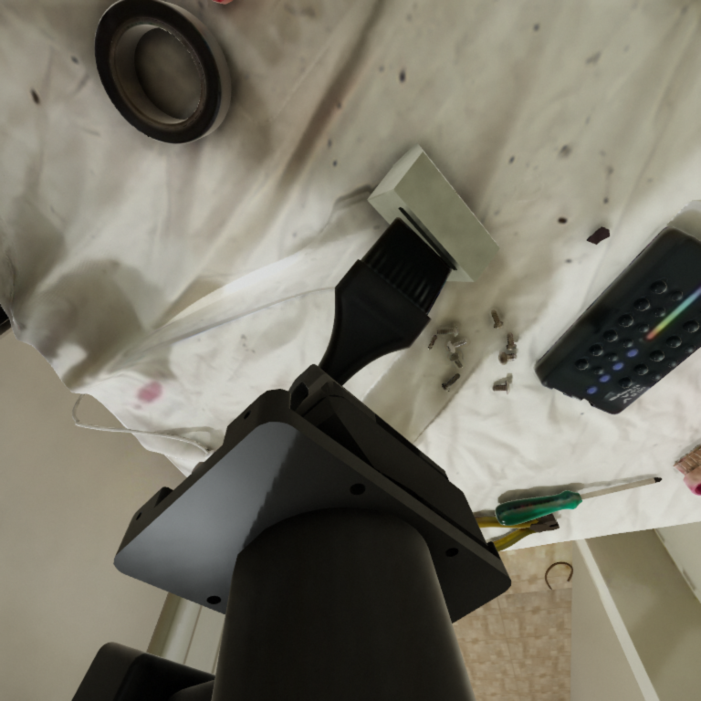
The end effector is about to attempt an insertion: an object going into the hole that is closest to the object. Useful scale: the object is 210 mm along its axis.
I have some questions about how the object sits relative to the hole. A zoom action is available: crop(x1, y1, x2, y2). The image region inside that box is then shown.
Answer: crop(260, 130, 540, 410)
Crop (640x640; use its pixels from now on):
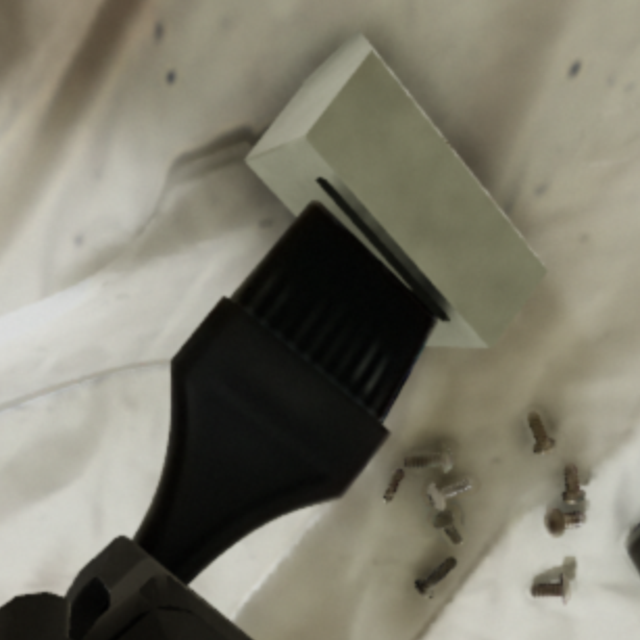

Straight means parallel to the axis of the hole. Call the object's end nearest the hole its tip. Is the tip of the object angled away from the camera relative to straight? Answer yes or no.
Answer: no

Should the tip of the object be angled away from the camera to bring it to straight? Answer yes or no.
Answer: yes

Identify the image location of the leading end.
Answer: (380, 260)

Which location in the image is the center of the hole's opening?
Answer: (385, 253)

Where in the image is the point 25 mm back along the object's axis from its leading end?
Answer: (313, 352)

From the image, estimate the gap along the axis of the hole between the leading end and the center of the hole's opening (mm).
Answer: 2

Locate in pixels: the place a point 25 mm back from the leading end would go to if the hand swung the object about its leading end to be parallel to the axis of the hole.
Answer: (314, 348)

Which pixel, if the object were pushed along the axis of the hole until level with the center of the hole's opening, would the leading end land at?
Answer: (385, 253)
